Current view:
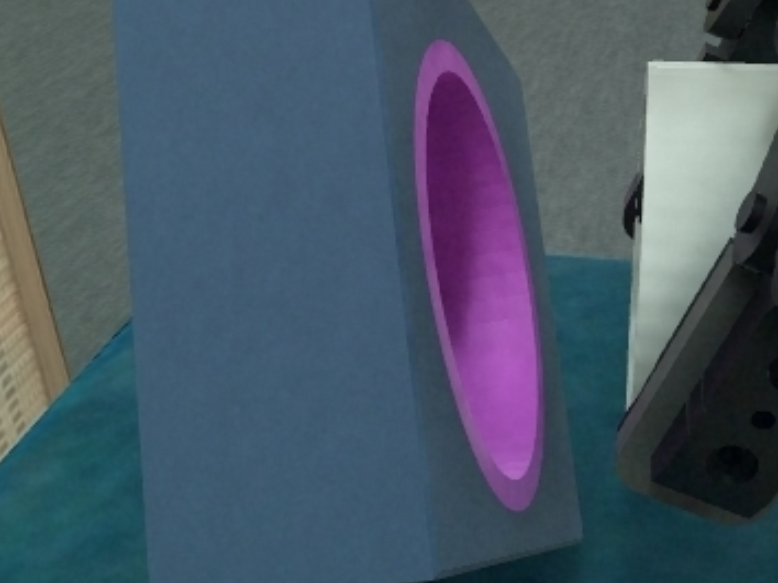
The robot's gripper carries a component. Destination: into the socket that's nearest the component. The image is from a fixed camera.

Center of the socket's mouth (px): (488, 274)
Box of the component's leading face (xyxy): [624, 61, 647, 477]
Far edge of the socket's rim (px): (525, 269)
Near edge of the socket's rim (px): (437, 280)
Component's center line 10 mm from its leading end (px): (699, 273)
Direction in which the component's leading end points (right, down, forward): [-0.99, -0.05, 0.13]
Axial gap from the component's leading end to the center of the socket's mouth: 22.9 mm
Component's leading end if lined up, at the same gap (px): (630, 249)
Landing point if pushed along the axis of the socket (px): (495, 293)
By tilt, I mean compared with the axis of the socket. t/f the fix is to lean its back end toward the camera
true
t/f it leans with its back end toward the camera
false
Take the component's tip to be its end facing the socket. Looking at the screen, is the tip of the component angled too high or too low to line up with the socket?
Too high
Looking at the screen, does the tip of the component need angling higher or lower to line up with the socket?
Lower
